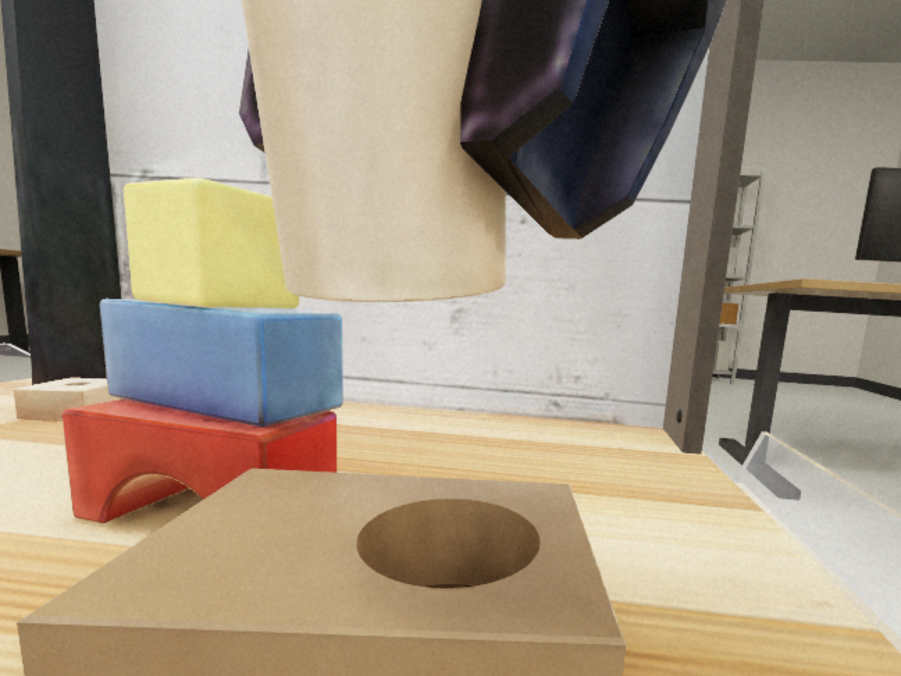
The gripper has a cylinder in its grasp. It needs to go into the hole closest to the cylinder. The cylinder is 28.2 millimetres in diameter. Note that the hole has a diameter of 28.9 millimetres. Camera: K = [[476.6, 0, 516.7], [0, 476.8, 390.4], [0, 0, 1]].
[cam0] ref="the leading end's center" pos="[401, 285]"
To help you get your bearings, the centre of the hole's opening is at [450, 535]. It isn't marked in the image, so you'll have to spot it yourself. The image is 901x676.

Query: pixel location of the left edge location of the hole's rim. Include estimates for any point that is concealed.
[357, 537]
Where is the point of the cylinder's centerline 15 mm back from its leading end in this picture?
[392, 163]
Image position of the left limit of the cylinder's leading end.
[290, 287]
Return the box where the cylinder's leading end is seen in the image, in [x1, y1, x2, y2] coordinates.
[287, 274, 505, 303]
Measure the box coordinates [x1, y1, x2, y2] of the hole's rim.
[356, 498, 540, 588]
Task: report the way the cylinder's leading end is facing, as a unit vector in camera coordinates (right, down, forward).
[-0.01, 0.94, 0.34]
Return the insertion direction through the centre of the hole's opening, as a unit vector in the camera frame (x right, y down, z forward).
[-0.06, 0.98, 0.18]
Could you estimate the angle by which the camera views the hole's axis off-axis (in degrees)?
62
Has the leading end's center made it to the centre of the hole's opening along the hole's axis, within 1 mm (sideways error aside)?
no
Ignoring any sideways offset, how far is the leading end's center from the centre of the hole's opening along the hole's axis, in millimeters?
38.7 mm
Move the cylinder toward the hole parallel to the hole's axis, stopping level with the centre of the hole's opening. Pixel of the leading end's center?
[396, 549]
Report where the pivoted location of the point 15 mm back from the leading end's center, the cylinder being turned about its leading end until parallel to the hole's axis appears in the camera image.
[403, 167]
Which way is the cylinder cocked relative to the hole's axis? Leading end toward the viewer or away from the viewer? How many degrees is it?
9 deg away
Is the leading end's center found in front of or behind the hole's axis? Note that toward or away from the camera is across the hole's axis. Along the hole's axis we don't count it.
in front
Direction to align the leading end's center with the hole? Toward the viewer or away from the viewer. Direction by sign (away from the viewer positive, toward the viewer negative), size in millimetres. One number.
4.1
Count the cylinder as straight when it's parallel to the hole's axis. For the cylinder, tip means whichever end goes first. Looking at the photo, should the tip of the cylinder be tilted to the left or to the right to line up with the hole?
To the left.
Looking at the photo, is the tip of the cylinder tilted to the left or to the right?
To the right.
